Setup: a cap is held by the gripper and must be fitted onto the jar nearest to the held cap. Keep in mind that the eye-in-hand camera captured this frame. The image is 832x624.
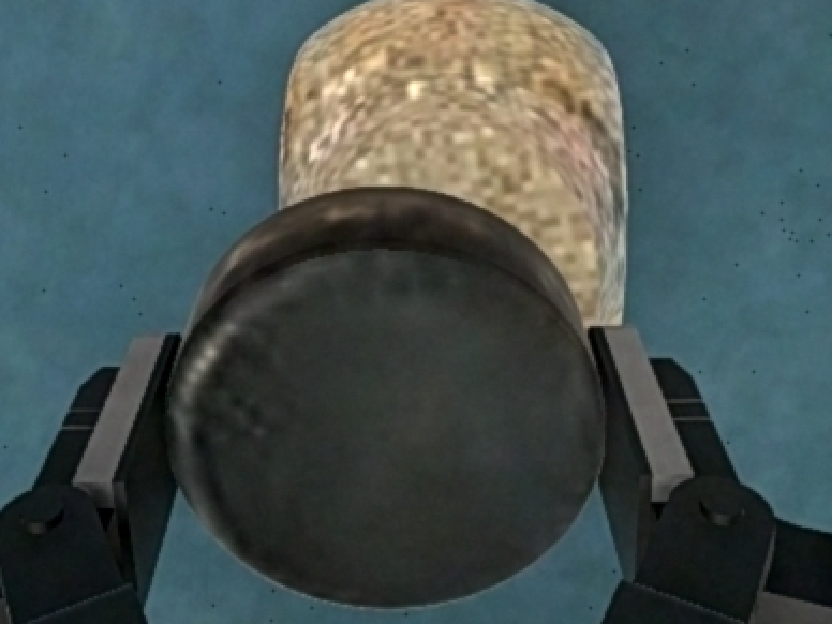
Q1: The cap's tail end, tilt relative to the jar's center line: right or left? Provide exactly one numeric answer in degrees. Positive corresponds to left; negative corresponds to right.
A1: -4

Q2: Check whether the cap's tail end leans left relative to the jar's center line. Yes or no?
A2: no

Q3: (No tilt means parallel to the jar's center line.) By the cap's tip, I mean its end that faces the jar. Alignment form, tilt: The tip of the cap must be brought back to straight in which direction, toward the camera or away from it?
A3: The tip must be brought back 11° away from the camera.

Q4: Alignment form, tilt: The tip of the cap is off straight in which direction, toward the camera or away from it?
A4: The tip is off straight by 11° toward the camera.

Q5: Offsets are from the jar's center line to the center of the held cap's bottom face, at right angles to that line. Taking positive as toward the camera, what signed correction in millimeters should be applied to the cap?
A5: +8 mm

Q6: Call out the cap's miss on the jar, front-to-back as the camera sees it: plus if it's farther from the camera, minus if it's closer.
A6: +8 mm
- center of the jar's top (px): (450, 277)
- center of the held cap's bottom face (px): (385, 365)
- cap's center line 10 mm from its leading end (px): (384, 404)
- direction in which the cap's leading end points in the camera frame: [0.03, -0.33, 0.94]
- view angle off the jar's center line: 19 degrees
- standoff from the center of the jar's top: 22 mm
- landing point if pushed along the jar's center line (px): (392, 315)
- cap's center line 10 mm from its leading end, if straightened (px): (381, 392)
